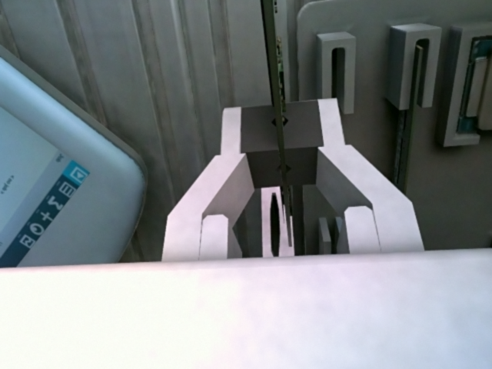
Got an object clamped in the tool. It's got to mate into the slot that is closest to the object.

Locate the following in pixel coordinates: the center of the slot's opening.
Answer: (275, 224)
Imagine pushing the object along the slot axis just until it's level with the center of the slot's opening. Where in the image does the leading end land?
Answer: (289, 223)
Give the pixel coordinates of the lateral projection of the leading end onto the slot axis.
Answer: (273, 214)
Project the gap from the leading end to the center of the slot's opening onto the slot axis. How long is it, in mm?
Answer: 11.1 mm
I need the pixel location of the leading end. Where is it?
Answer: (288, 213)
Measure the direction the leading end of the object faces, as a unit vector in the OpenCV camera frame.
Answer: [0.14, 0.47, 0.87]
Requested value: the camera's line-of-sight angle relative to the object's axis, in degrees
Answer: 23 degrees
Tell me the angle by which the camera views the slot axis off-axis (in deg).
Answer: 23 degrees
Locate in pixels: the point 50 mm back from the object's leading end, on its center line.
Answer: (283, 154)
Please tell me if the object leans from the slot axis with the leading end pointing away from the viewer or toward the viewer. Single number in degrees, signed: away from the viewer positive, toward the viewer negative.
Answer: 2
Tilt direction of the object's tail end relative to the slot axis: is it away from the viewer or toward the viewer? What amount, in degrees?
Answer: Toward, 2 degrees
